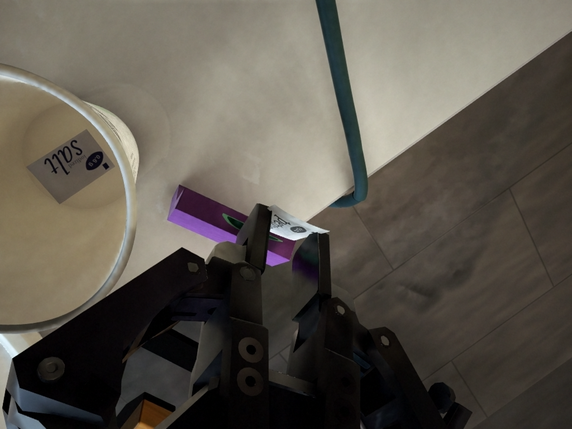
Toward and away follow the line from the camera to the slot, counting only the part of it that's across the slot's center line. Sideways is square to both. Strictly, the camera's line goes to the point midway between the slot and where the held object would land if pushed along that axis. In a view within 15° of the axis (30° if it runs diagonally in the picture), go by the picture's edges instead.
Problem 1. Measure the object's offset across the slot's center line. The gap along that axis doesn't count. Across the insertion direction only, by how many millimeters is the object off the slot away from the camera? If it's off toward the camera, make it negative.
+7.5 mm

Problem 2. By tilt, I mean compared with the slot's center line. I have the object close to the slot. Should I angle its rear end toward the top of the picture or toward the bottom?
Top

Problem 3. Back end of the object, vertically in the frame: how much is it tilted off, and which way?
3°, down

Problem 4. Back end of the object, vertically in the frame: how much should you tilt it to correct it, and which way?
3°, up

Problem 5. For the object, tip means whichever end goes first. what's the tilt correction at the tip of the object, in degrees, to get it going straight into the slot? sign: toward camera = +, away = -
+4°

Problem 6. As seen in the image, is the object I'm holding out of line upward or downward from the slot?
downward
